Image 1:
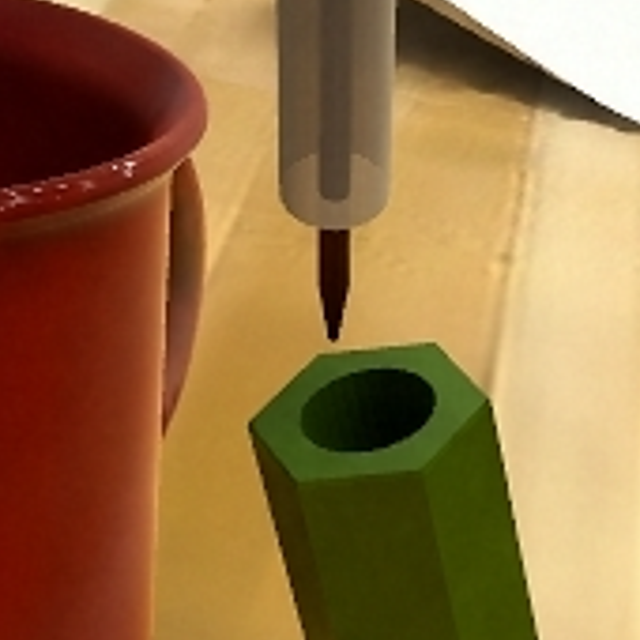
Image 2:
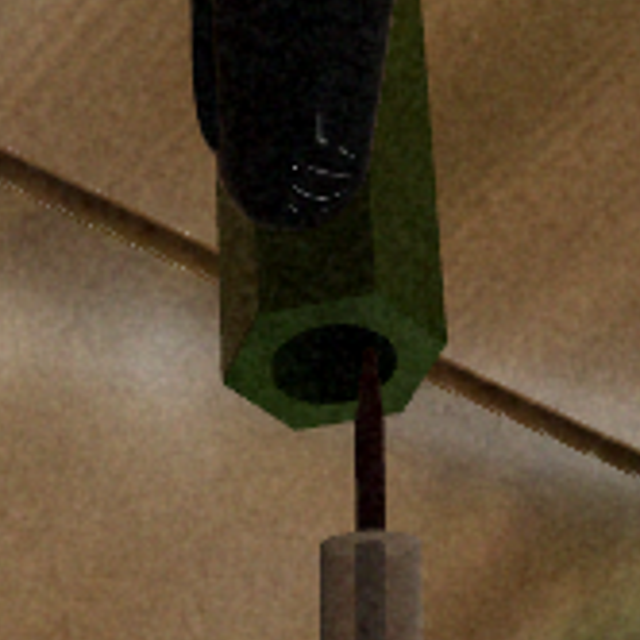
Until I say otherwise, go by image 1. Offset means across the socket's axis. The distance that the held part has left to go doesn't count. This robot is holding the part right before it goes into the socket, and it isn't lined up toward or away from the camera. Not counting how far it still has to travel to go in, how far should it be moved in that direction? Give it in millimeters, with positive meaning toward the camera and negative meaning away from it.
+6 mm
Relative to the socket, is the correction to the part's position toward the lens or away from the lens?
Toward the lens
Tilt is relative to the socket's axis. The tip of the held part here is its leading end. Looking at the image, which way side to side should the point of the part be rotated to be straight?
Right
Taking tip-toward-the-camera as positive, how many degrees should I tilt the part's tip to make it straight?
15 degrees
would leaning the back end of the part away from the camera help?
yes
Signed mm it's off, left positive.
1 mm
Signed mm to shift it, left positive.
-1 mm
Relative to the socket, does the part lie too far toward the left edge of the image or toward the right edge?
It lies too far toward the left edge.
